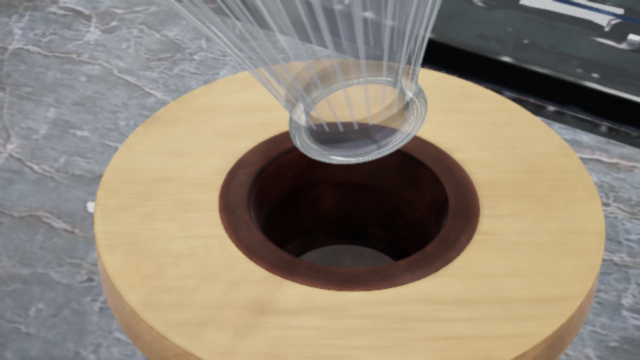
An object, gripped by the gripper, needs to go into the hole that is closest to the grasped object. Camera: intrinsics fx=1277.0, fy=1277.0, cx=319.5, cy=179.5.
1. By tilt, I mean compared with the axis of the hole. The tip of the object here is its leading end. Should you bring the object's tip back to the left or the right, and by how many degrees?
The left, 13°
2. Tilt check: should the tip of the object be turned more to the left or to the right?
left
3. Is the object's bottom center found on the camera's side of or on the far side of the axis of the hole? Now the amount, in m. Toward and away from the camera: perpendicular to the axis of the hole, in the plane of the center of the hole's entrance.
far side, 0.0146 m
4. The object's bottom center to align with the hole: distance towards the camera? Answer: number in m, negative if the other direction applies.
+0.0146
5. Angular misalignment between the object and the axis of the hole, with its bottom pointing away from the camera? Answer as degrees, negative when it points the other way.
+3
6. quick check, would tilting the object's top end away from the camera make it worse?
no
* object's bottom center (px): [358, 119]
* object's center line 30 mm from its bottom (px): [332, 17]
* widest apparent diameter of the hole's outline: 196 px
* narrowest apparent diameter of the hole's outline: 126 px
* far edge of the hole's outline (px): [351, 139]
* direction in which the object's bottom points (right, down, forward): [0.21, 0.73, 0.65]
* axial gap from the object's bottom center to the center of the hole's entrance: 0.0129 m
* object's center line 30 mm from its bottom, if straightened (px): [363, 11]
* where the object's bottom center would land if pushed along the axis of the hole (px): [356, 161]
